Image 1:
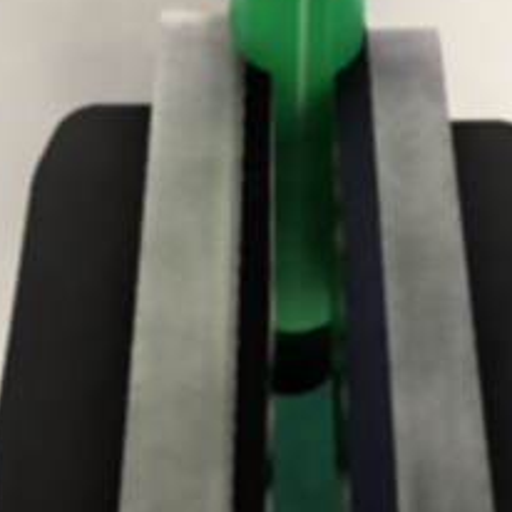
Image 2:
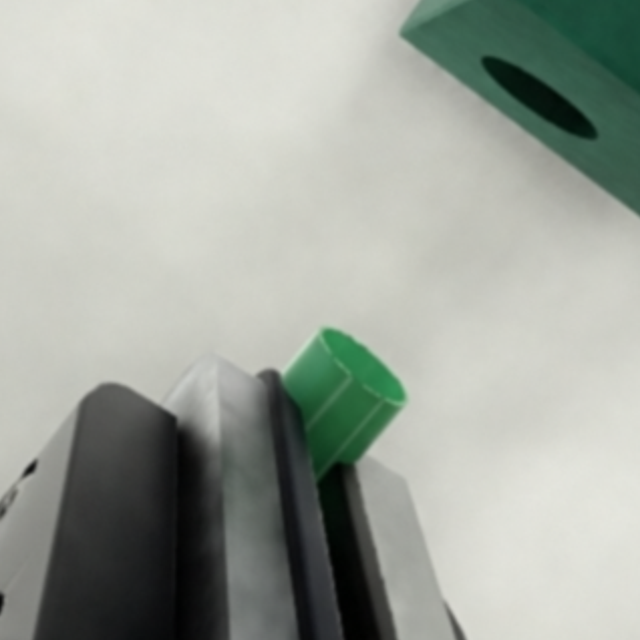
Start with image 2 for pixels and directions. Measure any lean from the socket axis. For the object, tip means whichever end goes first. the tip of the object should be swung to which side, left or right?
left

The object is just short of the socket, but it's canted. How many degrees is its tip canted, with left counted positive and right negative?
-6.0°

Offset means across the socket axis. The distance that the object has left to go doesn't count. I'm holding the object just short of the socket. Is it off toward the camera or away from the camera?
It's off toward the camera.

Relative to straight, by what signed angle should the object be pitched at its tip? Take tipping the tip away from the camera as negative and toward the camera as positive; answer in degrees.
-14.8°

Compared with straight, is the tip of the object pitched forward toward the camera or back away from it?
The tip is pitched forward toward the camera.

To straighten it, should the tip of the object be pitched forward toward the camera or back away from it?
The tip should be pitched back away from the camera.
